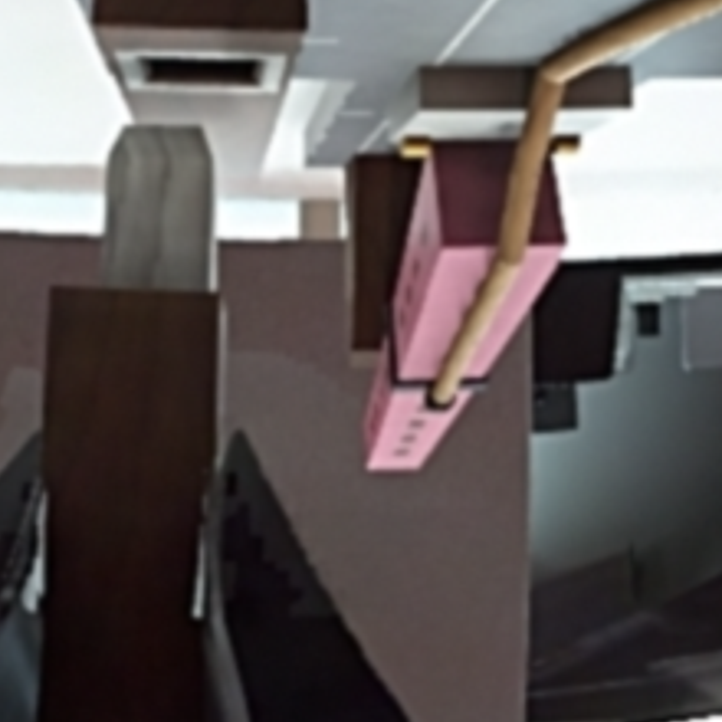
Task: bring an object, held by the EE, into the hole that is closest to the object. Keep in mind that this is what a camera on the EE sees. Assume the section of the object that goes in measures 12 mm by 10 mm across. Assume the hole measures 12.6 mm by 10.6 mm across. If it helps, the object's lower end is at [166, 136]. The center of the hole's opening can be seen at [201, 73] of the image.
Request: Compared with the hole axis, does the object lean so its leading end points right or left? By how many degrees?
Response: 1° right
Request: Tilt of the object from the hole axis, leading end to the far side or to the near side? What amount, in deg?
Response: 4° to the far side
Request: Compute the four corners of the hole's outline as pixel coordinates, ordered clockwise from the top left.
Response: [139, 57], [262, 59], [257, 87], [147, 85]
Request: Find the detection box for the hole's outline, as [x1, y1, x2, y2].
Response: [139, 57, 262, 87]
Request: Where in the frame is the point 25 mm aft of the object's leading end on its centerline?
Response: [157, 392]
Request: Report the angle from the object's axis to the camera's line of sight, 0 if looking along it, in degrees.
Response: 77
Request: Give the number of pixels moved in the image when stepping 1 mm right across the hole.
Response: 10.3
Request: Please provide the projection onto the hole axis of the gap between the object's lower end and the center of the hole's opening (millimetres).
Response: 6.0
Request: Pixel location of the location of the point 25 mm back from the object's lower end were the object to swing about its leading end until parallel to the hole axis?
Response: [159, 391]
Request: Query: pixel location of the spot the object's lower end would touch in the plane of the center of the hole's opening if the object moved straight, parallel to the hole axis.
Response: [167, 76]
